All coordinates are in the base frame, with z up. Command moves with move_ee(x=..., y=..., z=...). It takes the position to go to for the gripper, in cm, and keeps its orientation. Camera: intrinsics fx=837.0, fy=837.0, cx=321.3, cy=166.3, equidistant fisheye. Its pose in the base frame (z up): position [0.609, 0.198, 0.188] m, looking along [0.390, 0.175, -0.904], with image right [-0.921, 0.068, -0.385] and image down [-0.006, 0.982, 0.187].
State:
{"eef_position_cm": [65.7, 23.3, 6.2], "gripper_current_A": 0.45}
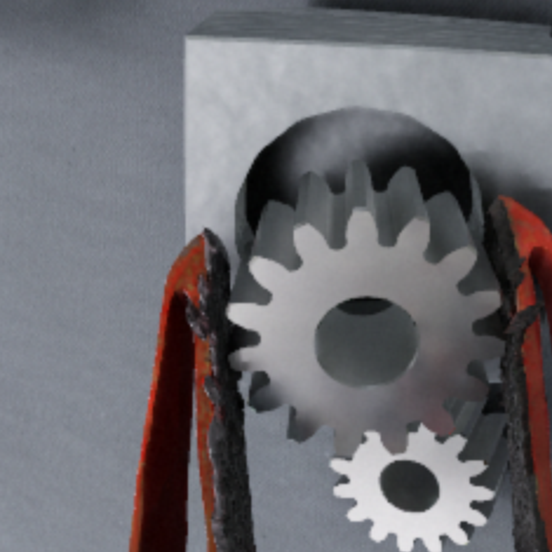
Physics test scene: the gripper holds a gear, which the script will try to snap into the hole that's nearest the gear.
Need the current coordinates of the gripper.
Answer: [65.7, 23.3, 6.2]
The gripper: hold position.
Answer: move_ee(x=65.7, y=23.3, z=6.2)
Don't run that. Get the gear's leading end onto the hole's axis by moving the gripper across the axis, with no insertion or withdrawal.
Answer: move_ee(x=65.7, y=22.5, z=6.3)
